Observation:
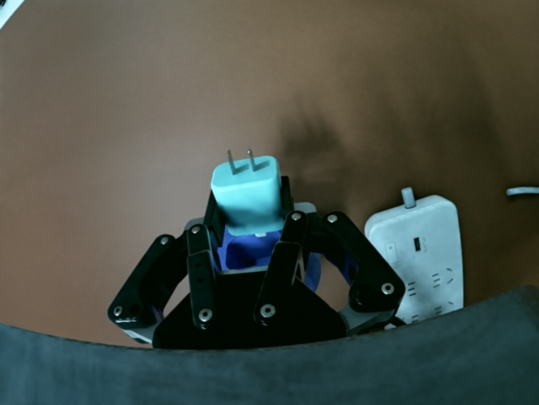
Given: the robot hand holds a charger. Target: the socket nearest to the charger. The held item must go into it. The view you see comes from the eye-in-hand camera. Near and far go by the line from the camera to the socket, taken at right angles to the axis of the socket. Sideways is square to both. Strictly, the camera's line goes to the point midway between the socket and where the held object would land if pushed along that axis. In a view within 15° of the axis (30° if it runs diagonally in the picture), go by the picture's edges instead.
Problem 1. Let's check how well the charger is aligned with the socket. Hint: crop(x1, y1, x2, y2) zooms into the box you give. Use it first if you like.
crop(140, 100, 350, 310)
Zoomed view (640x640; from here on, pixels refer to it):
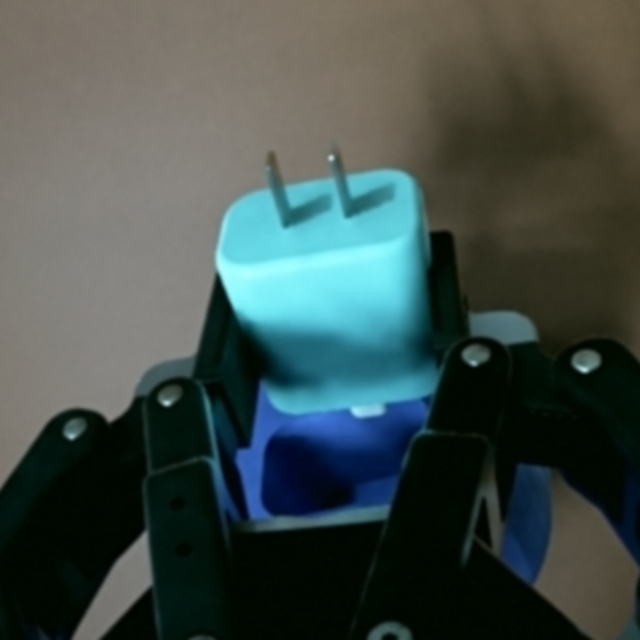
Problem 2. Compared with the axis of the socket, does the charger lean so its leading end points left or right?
Left
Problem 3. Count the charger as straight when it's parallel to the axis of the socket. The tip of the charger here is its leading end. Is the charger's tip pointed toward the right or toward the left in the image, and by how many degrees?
Toward the left, 10.4°
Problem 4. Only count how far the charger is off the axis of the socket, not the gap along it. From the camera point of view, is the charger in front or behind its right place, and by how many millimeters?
Behind, 5.9 mm
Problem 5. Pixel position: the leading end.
(371,410)
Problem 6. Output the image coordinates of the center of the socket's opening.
(342,454)
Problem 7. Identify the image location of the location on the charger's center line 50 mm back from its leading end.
(327,252)
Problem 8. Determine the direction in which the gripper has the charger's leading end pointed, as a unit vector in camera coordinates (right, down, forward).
[0.16, 0.74, 0.66]
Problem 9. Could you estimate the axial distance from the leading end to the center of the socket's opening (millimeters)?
1.4 mm
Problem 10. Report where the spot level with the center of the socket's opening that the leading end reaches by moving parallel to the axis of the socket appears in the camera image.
(373,413)
